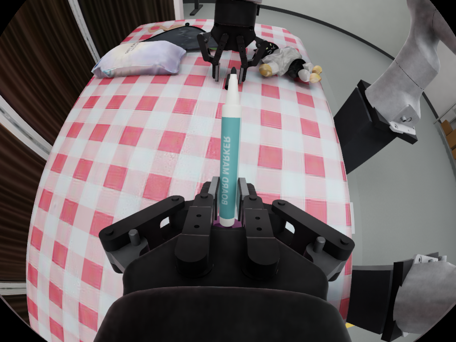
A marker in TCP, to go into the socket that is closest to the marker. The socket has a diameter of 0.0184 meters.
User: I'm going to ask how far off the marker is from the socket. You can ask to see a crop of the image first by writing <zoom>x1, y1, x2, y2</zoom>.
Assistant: <zoom>170, 170, 270, 270</zoom>
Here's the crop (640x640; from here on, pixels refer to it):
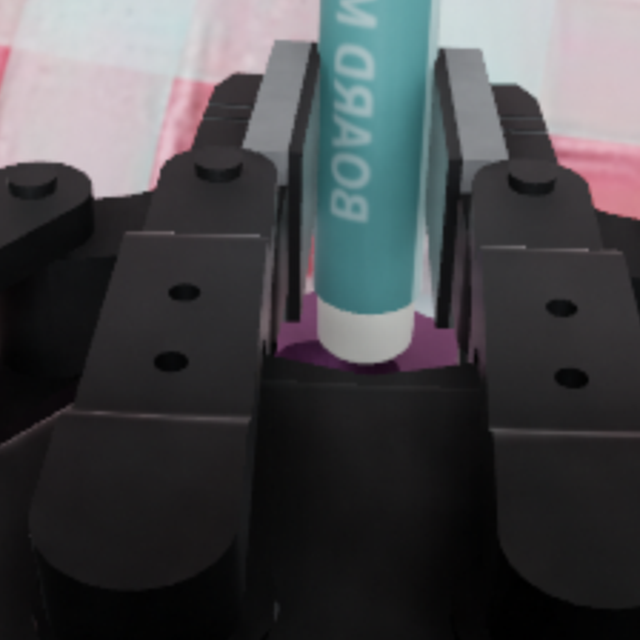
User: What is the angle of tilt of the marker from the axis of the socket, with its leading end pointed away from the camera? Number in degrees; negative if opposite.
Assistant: 14
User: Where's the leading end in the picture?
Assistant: (364, 339)
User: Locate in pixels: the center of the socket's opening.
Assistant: (338, 364)
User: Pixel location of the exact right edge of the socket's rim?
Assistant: (400, 372)
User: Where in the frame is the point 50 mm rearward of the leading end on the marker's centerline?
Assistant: (379, 23)
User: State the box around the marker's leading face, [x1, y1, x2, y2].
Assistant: [317, 313, 411, 367]
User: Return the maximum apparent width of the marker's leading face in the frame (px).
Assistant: 94 px
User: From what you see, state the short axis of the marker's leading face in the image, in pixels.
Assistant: 54 px
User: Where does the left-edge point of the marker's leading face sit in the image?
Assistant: (317, 336)
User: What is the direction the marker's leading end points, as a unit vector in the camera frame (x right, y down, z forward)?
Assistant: [-0.04, 0.94, 0.33]
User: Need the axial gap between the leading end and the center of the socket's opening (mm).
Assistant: 3.4 mm
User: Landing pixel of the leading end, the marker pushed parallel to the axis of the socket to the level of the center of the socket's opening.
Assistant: (361, 360)
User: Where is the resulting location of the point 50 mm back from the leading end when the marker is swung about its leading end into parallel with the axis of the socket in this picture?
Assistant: (407, 6)
